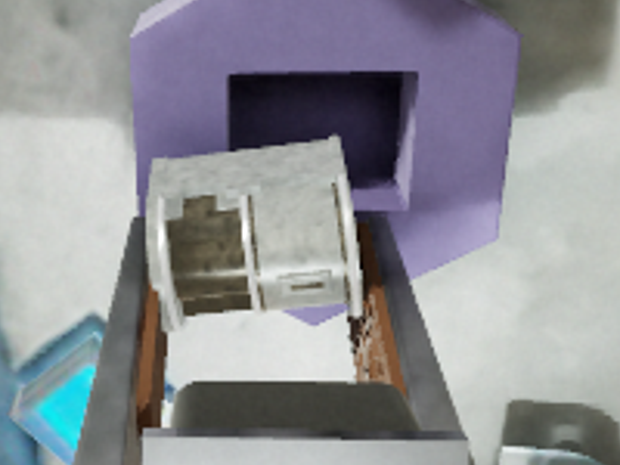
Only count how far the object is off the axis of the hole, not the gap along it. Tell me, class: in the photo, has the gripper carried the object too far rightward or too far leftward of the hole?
It has carried it too far leftward.
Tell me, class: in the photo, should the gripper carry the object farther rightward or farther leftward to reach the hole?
It should carry it farther rightward.
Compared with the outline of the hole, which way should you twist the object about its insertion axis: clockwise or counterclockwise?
Twist it clockwise.
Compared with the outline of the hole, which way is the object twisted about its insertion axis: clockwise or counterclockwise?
It's twisted counterclockwise.
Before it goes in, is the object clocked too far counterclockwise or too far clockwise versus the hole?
counterclockwise
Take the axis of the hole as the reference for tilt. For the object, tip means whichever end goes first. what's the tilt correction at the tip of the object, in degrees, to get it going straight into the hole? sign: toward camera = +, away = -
-9°
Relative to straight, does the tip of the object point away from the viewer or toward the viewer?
toward
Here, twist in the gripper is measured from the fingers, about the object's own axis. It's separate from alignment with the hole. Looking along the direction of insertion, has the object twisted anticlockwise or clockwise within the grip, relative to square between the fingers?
anticlockwise
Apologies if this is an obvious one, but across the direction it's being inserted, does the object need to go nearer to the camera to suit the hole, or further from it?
nearer
